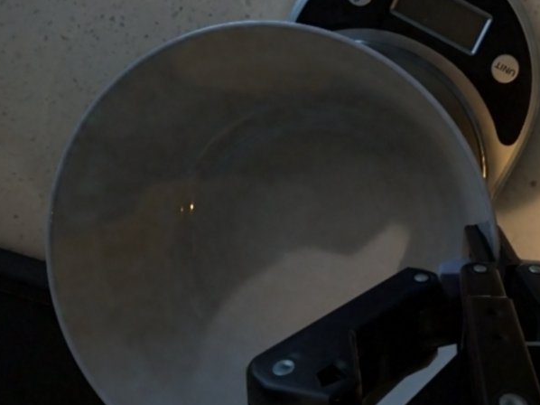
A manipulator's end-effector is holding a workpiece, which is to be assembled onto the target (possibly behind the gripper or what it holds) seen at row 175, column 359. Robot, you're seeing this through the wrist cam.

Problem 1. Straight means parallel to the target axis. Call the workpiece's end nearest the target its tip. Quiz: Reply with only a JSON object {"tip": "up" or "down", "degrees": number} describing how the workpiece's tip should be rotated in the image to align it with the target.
{"tip": "up", "degrees": 10}
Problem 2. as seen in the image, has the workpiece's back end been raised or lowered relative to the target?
it's been raised.
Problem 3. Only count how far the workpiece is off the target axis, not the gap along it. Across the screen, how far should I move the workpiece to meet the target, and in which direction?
19.6 mm to the right
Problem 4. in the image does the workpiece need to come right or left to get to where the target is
right
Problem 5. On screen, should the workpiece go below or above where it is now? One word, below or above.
above
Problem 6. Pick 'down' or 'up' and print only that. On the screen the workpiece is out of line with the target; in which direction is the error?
down
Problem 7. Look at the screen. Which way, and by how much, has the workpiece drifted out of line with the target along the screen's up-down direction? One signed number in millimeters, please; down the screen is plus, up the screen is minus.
+30.0 mm
